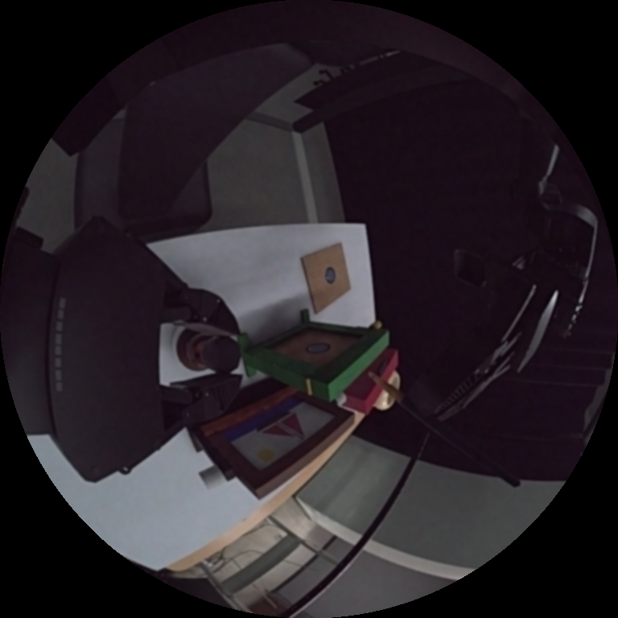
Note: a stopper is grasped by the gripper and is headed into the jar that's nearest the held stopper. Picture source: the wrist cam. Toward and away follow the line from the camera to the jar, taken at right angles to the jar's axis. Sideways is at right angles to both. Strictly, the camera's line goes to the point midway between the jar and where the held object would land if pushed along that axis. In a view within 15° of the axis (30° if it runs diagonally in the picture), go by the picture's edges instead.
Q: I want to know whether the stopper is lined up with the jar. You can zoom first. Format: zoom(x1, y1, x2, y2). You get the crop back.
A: zoom(150, 300, 250, 400)
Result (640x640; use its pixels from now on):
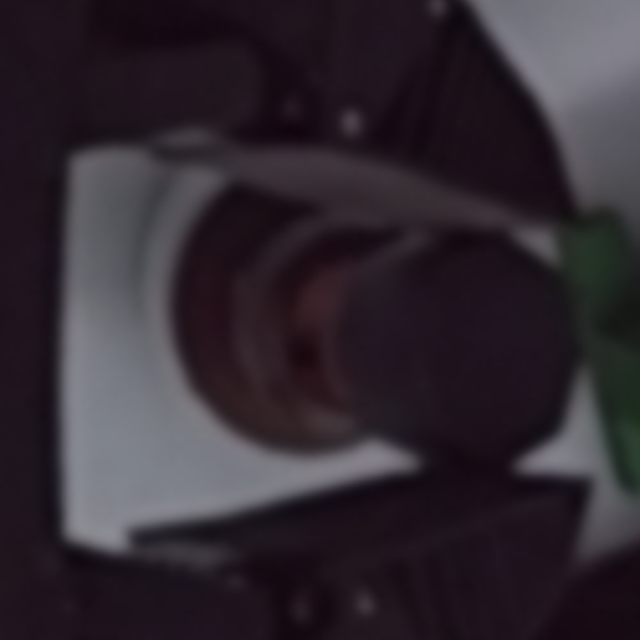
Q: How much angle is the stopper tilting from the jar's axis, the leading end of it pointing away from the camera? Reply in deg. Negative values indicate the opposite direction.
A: -8
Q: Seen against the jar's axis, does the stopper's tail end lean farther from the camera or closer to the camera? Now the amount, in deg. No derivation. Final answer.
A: farther, 8 degrees
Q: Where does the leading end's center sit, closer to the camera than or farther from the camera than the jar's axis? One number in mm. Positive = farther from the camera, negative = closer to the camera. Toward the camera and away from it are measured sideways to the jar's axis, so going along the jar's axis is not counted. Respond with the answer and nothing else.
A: -2.2
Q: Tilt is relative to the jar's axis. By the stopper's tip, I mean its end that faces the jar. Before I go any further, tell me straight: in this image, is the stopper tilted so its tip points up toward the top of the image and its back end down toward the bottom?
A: No
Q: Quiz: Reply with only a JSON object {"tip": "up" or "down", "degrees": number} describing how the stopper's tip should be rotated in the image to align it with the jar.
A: {"tip": "up", "degrees": 20}
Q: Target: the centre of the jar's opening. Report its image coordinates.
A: x=360, y=335
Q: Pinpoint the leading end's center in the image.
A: x=371, y=348
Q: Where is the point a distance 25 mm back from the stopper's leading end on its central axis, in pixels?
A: x=485, y=350
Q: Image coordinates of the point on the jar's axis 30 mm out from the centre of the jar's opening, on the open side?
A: x=438, y=387
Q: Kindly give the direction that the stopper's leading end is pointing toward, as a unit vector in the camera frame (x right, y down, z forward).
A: [-0.91, 0.13, 0.40]
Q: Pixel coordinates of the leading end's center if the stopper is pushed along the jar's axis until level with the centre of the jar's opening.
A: x=346, y=331
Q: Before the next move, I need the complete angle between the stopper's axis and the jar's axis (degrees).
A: 21 degrees
